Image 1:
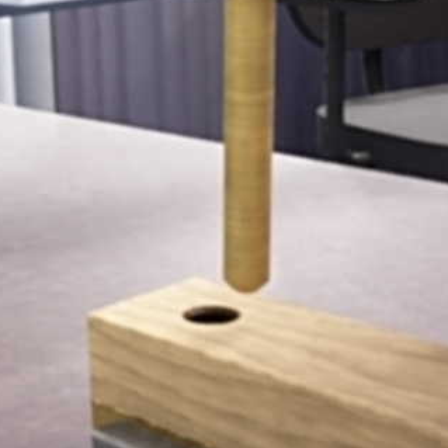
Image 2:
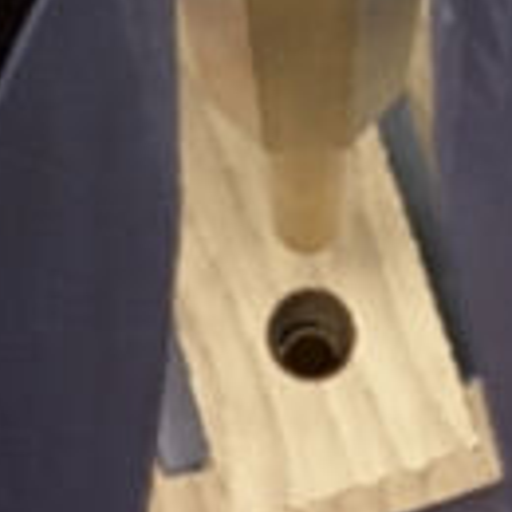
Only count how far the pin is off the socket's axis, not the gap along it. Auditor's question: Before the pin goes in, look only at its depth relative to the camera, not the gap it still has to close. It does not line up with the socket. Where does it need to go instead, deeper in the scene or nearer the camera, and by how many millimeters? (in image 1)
Deeper in the scene, 7.2 mm
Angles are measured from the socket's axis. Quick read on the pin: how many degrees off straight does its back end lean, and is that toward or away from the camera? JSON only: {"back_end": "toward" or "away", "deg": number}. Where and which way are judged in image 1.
{"back_end": "toward", "deg": 3}
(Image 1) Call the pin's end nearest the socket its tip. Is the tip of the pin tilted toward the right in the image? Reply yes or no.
no
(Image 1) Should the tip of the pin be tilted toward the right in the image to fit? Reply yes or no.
yes
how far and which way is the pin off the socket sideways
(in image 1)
4.6 mm right
